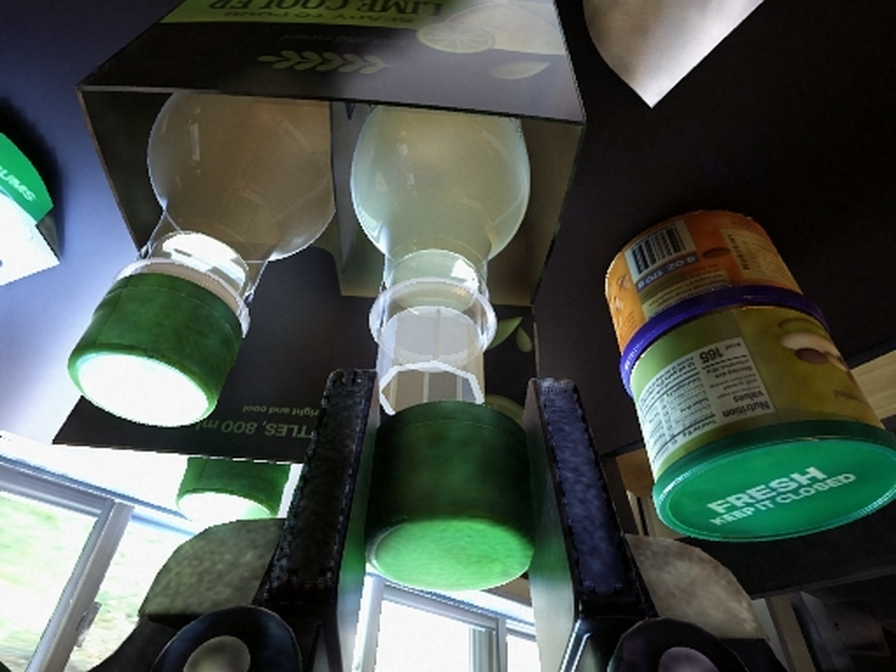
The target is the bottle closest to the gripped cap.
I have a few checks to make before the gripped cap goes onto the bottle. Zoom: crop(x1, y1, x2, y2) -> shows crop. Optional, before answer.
crop(260, 250, 610, 600)
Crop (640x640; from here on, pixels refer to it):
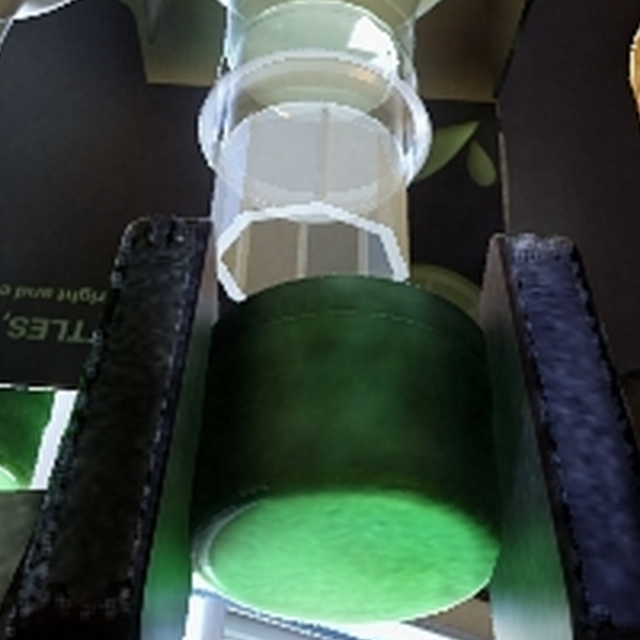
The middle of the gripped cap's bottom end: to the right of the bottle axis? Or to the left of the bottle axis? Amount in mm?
4.1 mm right
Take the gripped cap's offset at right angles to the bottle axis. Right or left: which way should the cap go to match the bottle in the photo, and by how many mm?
Left, 4.1 mm
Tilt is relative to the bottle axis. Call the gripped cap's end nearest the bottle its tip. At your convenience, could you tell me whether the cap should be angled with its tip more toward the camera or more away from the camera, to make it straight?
Toward
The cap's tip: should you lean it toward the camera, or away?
toward
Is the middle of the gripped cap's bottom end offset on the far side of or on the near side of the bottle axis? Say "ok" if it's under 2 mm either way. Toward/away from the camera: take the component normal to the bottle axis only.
Near side
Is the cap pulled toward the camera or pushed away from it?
pulled
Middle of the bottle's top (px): [307, 265]
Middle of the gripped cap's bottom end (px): [346, 368]
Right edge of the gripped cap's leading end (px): [492, 373]
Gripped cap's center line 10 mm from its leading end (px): [345, 471]
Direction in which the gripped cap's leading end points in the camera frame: [0.02, -0.67, 0.74]
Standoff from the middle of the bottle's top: 14.4 mm
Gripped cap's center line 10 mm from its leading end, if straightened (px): [344, 477]
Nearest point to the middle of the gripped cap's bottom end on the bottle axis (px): [300, 393]
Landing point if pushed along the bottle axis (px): [349, 238]
